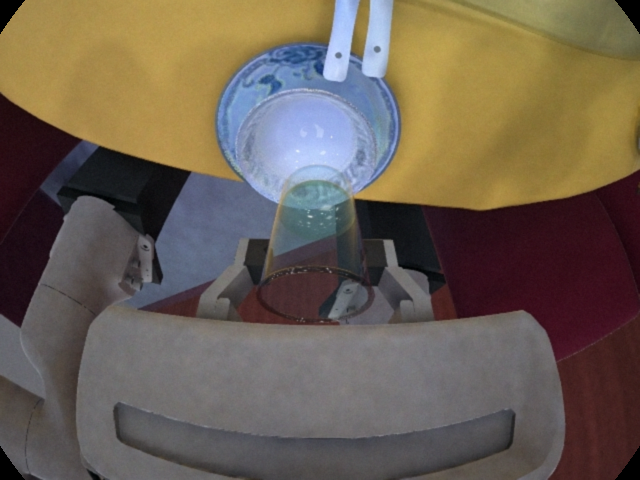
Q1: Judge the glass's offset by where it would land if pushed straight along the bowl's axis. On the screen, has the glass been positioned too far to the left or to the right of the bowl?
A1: It has been positioned too far to the right.

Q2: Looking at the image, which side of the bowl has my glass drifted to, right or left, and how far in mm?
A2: Right, 9.1 mm

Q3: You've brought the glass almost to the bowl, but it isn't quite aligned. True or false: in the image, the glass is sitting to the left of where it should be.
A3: False

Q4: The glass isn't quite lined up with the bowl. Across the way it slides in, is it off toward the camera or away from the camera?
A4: toward

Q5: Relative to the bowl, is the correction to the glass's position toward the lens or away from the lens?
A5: Away from the lens
